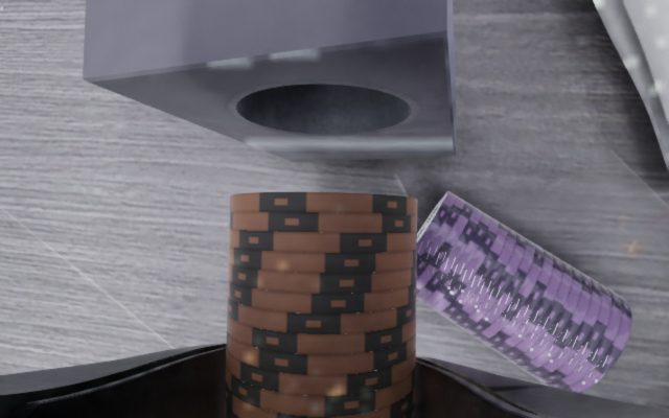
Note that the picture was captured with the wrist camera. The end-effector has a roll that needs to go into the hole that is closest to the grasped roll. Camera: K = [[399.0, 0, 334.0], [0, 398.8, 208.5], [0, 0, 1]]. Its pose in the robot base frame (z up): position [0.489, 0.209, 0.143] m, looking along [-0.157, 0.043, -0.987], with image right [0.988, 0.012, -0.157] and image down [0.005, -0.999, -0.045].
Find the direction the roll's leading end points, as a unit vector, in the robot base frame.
[0.01, 1.00, 0.01]
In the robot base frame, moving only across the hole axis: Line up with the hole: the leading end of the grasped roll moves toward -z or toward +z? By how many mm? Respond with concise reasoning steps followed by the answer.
Move to the right ≈ -0.3 mm, along [0.98, 0.00, -0.18]
Move away from the viewer ≈ 13.6 mm, along [-0.18, 0.00, -0.98]
z: -0.3 × -0.18 + 13.6 × -0.98 = -13.3 mm
Answer: 13.3 mm -z
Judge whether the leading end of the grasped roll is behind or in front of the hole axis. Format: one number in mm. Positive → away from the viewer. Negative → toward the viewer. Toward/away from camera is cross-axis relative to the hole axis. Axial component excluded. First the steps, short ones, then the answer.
Leading end at x=324, y=198, hole at x=324, y=114
Gap along the axis ≈ 22.0 mm
Pushed straight in, it lands at x=325, y=96
Its miss has a component of 17.4 px toward the viewer
Scale that way ≈ 1.28 px/mm
Offset = 17.4 / 1.28 = 13.6 mm
Answer: -13.6
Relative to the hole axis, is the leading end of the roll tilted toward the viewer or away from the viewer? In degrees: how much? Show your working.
If it were straight, the roll would be seen about 86° from end-on
It's seen about 87° from end-on
Its back end leans 87 - 86 = 1° away from the viewer, so its leading end points toward the viewer
Answer: 1 degree toward
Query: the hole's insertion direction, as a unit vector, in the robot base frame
[0.00, 1.00, 0.00]
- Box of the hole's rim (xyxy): [236, 84, 410, 134]
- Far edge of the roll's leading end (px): x=324, y=202
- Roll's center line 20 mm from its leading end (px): x=322, y=292
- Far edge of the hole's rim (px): x=323, y=134
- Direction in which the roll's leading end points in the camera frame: [0.02, -1.00, 0.03]
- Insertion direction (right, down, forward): [0.01, -1.00, 0.04]
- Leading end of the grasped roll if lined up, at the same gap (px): x=322, y=202
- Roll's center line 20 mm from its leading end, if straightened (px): x=323, y=292
